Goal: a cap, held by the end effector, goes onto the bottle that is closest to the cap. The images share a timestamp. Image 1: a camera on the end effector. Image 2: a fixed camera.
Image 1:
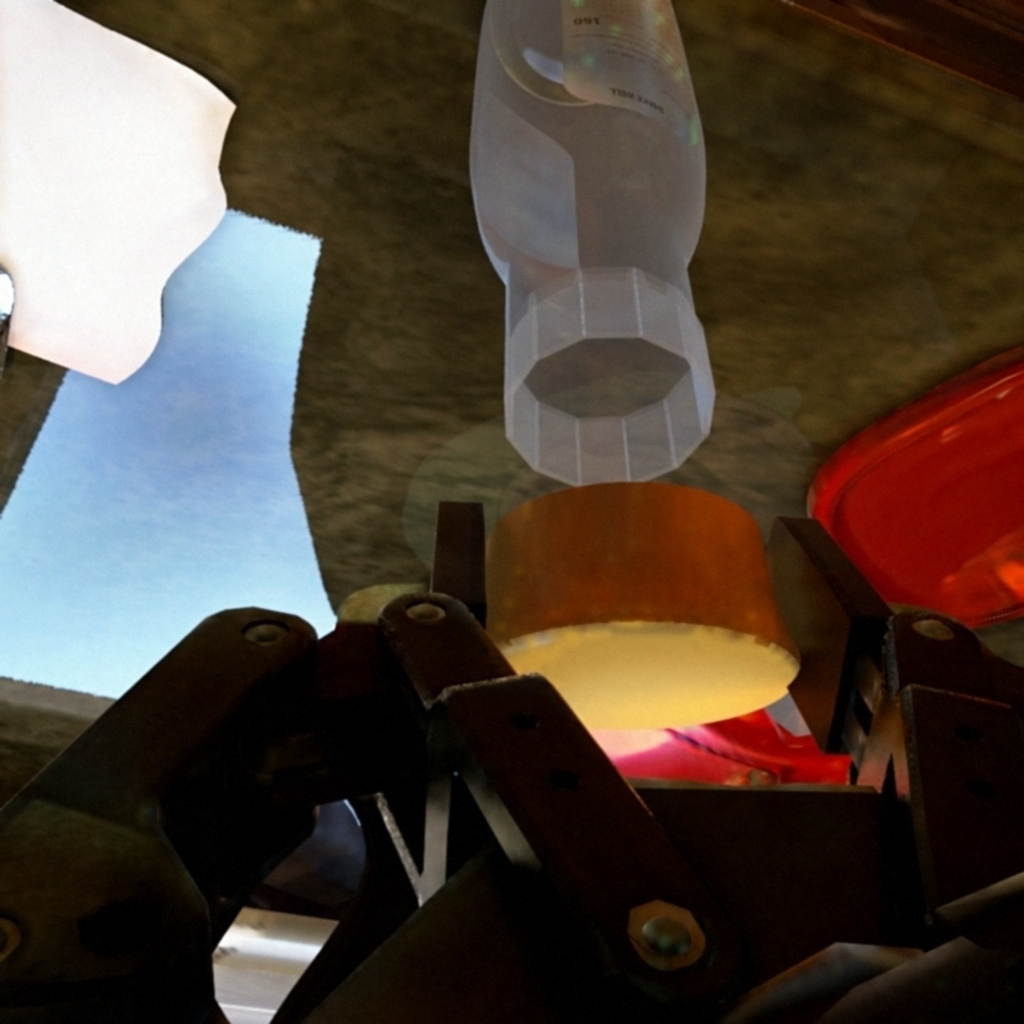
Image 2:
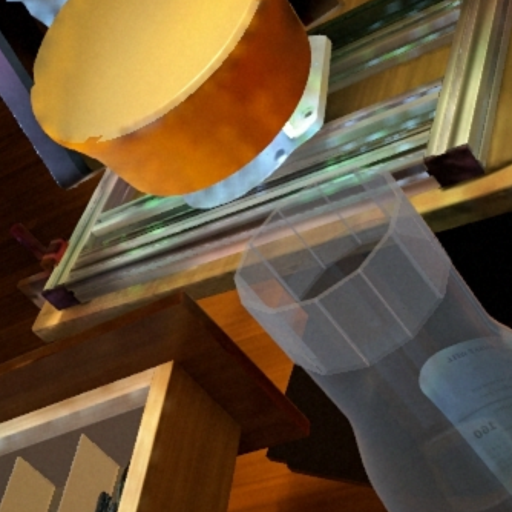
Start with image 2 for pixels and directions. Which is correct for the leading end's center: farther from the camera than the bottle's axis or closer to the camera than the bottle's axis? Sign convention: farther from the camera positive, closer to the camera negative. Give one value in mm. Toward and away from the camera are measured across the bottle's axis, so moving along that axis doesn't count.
3.4

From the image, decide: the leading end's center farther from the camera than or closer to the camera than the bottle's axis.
farther

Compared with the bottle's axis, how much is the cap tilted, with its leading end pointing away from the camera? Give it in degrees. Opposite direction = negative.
15
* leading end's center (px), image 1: [622, 547]
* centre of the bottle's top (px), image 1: [609, 414]
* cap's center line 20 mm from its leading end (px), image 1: [627, 662]
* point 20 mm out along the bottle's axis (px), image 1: [615, 488]
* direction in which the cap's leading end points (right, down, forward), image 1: [0.01, -0.88, 0.47]
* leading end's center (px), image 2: [208, 99]
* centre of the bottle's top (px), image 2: [314, 236]
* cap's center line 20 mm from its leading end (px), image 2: [149, 32]
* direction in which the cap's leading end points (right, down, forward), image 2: [0.56, 0.49, 0.67]
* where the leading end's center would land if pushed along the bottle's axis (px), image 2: [311, 228]
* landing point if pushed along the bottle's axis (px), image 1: [610, 400]
